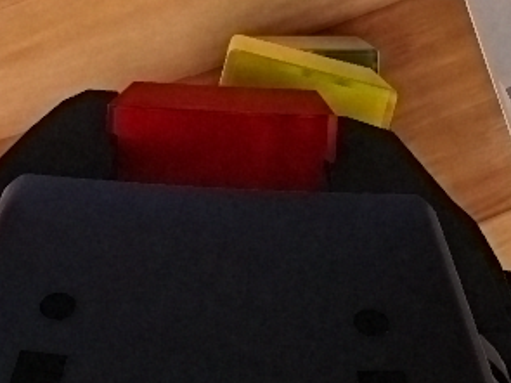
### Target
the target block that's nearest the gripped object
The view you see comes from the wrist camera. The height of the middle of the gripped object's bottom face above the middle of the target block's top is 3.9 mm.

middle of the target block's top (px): [292, 154]
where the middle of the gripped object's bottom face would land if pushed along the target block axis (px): [221, 165]
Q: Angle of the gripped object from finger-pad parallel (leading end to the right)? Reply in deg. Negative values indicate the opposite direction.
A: 0
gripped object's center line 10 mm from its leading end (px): [219, 186]
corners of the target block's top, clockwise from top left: [230, 47], [401, 91], [351, 255], [184, 214]
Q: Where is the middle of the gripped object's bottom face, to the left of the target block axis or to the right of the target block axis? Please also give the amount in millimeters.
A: 11.7 mm left
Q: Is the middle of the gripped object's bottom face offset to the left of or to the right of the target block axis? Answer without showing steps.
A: left
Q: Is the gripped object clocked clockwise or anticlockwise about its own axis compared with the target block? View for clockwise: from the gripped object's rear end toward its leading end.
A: anticlockwise
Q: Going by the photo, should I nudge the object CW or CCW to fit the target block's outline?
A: Nudge it 12° CW.
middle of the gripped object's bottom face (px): [220, 171]
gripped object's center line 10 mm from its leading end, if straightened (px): [218, 188]
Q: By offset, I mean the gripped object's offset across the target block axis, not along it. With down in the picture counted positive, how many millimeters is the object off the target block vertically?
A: 1.9 mm
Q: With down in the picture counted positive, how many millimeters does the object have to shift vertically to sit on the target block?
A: -1.9 mm
